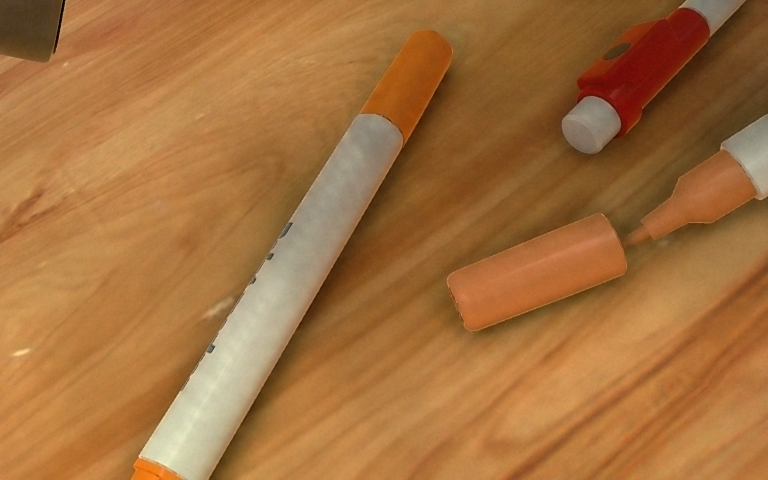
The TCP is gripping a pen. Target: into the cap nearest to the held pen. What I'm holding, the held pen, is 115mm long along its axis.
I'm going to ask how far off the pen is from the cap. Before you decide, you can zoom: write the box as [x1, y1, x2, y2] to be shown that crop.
[548, 120, 768, 340]
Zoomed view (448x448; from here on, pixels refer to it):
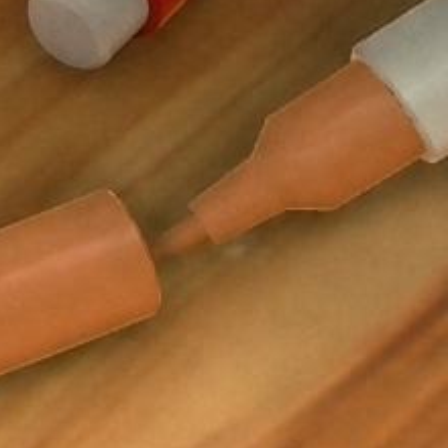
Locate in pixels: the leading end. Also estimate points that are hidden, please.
(154, 254)
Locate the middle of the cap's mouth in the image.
(130, 251)
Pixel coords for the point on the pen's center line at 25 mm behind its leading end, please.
(400, 100)
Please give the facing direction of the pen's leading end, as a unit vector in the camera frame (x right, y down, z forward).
[-0.80, 0.55, 0.24]
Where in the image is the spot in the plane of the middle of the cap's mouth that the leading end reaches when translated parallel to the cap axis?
(129, 264)
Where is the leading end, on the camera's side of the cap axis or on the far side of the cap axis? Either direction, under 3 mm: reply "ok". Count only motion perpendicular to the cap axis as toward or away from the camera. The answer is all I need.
ok
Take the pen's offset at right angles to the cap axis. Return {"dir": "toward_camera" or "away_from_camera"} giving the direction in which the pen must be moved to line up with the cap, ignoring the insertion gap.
{"dir": "toward_camera"}
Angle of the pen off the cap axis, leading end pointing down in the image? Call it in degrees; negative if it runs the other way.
+11
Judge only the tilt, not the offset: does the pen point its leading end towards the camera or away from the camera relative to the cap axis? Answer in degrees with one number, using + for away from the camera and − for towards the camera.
+16
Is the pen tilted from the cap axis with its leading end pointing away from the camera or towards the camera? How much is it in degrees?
away, 16°
